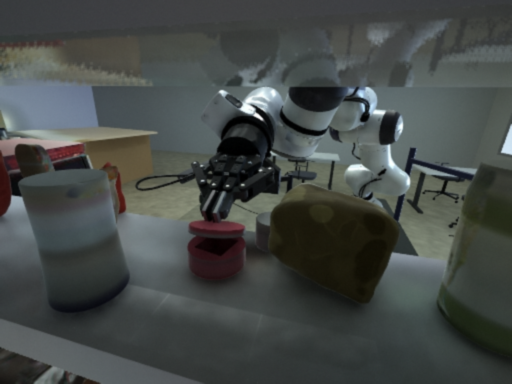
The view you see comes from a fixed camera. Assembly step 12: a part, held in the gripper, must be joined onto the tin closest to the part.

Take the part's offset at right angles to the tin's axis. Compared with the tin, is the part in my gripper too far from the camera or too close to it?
It's too far from the camera.

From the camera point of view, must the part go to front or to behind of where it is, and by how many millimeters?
To front, 6.5 mm

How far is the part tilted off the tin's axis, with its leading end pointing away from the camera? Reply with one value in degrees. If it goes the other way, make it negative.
-17

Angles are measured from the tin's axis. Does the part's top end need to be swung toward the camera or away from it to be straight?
The top end needs to be swung toward the camera.

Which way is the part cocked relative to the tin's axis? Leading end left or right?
left

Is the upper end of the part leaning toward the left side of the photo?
No
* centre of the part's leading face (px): x=217, y=231
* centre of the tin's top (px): x=216, y=243
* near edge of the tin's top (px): x=217, y=260
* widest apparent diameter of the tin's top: 58 px
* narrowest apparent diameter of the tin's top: 30 px
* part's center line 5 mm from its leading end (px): x=217, y=227
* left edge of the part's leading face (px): x=188, y=230
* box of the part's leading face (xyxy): [188, 226, 245, 238]
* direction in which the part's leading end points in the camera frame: [-0.08, 1.00, 0.02]
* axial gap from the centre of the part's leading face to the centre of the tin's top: 12.1 mm
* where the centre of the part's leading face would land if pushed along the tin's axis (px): x=217, y=240
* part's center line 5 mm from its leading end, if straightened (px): x=217, y=227
